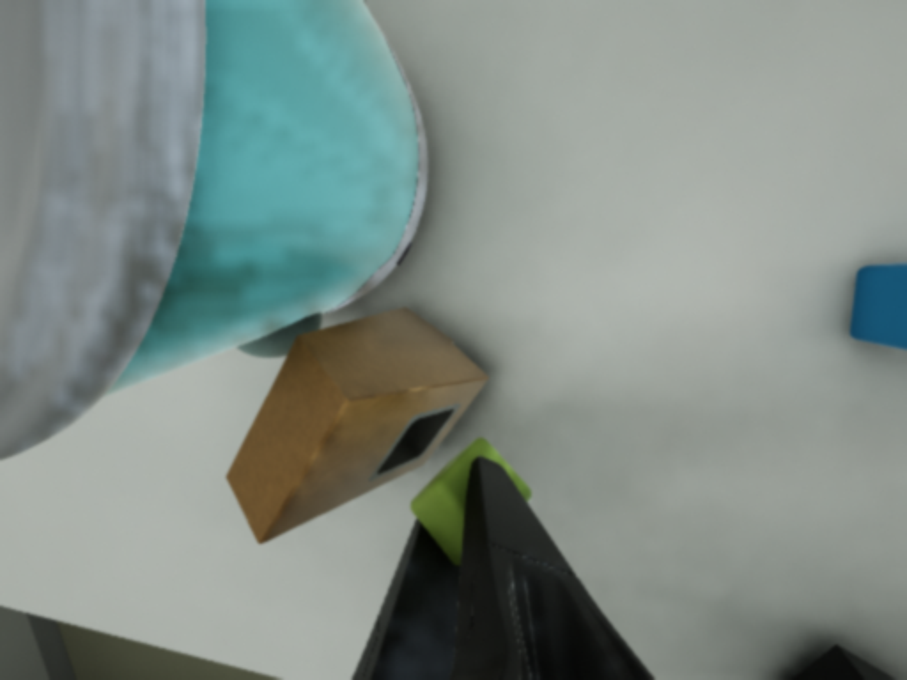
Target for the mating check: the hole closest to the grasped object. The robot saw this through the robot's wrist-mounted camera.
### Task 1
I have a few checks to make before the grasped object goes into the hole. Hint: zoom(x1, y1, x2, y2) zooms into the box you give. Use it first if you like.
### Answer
zoom(360, 370, 540, 550)
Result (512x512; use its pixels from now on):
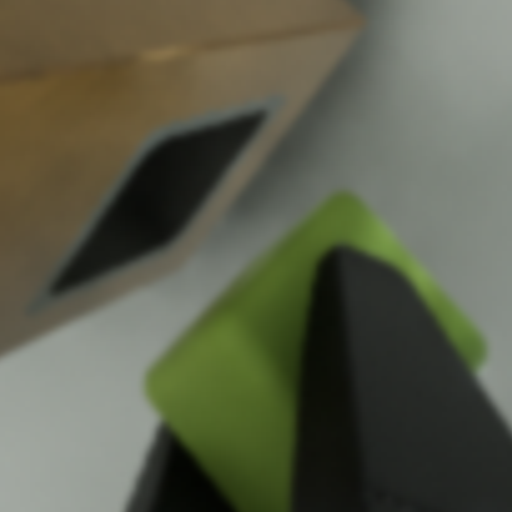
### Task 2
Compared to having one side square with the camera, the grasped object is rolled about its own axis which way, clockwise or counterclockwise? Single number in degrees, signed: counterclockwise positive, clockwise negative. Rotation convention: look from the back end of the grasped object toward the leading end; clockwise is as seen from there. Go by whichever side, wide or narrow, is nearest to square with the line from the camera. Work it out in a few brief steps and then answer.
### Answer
Across its leading end, its midline runs from (168, 353) to (300, 218)
Square to the camera, that would run from (159, 359) to (316, 206)
So it's rolled about 31° clockwise
Final answer: -31
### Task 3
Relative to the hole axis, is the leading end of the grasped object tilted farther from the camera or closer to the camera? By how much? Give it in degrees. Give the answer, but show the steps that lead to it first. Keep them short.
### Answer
If it were straight, the grasped object would be seen about 79° from end-on
It's seen about 93° from end-on
Its back end leans 93 - 79 = 14° farther from the camera, so its leading end points closer to the camera
Final answer: closer, 14°
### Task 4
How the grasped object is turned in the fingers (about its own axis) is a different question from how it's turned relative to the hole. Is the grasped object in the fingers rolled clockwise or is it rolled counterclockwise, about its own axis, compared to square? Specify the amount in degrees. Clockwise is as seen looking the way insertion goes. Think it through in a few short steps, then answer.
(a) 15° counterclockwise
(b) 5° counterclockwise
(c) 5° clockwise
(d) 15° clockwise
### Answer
Across its leading end, its midline runs from (168, 353) to (300, 218)
Square in the fingers, that would run from (182, 342) to (287, 229)
So it's rolled about 15° counterclockwise
Final answer: a
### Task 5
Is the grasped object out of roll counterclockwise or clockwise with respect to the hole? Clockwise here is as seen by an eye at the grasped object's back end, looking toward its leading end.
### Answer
counterclockwise
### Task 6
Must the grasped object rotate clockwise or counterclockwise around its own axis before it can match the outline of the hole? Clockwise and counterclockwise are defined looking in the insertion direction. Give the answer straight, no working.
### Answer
clockwise
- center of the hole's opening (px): (165, 198)
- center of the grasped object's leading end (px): (239, 280)
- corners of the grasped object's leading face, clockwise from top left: (259, 253), (348, 177), (213, 317), (130, 384)
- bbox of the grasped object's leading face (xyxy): [130, 177, 348, 384]
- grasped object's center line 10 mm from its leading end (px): (295, 345)
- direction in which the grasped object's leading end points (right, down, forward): [-0.67, -0.71, 0.20]
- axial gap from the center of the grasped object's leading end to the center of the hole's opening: 15.5 mm
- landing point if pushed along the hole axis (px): (161, 188)
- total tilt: 14°
